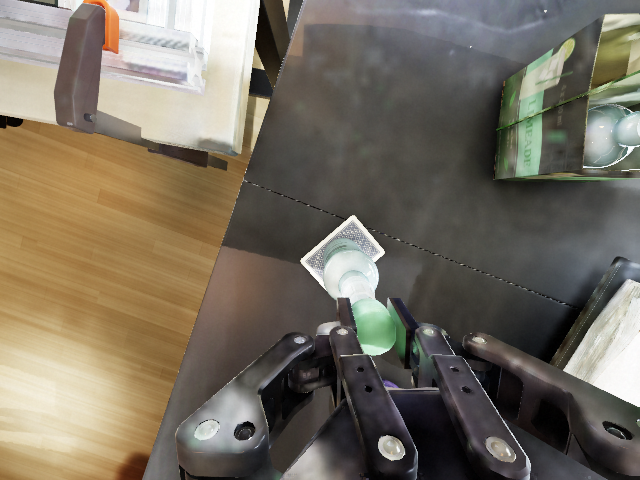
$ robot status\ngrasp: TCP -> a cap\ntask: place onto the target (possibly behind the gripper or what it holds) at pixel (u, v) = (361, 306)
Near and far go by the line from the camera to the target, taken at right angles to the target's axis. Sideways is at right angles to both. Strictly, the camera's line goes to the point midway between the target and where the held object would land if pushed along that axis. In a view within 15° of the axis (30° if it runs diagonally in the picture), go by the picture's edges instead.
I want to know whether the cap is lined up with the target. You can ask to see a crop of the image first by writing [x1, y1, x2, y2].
[320, 260, 420, 360]
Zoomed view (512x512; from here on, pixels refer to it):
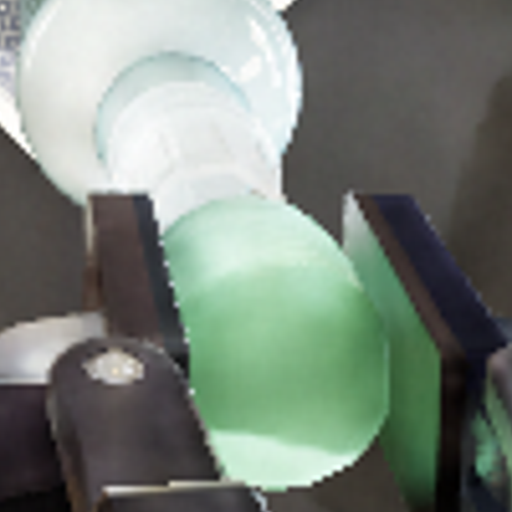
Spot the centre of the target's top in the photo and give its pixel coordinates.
[214, 235]
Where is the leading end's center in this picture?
[240, 295]
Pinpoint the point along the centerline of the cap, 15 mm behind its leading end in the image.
[264, 348]
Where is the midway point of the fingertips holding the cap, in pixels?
[243, 270]
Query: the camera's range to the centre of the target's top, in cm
18.8 cm
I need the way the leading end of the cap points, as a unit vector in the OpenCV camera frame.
[0.00, -0.10, 1.00]
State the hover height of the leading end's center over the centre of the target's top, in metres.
0.0143
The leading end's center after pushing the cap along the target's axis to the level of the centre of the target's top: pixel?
[222, 248]
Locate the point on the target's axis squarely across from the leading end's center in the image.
[232, 282]
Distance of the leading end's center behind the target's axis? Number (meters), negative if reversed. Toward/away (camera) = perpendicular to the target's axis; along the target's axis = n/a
0.0020
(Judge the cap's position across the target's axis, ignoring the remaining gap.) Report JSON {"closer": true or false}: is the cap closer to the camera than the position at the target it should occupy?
{"closer": false}
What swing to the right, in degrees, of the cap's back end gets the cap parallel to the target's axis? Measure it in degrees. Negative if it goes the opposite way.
-1.2
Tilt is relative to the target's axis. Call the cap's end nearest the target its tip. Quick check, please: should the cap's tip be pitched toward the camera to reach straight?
Yes
